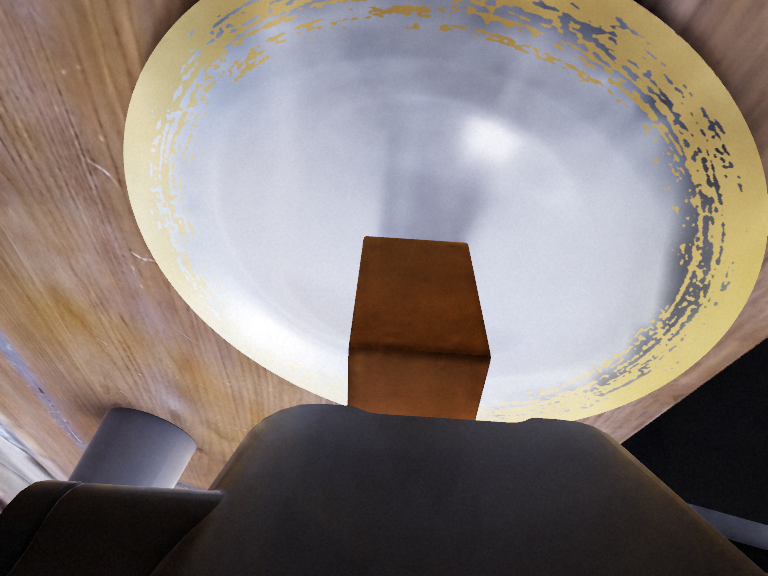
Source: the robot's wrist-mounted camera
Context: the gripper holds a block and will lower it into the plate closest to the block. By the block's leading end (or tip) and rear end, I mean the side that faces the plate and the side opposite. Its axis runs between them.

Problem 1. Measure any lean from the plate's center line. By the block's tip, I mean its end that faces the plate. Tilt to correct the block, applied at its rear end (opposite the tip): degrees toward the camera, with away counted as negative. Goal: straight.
-13.4°
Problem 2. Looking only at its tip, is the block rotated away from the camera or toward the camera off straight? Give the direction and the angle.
Away from the camera, 13.4°
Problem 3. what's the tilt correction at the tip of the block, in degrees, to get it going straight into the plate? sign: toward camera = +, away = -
+13.4°
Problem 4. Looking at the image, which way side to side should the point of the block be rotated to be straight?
Right
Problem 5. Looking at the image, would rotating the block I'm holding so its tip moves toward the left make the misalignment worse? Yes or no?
Yes
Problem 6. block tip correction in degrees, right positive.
8.8
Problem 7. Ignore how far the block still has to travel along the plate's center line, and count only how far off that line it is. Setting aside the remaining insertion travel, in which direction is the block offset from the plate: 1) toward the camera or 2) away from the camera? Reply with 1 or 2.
1
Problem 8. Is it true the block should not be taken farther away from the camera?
No
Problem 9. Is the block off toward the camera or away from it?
toward
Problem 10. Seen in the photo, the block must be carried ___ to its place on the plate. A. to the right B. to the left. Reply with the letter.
B
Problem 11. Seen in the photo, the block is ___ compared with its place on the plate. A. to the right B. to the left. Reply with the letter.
A
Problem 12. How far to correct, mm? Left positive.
4.2 mm
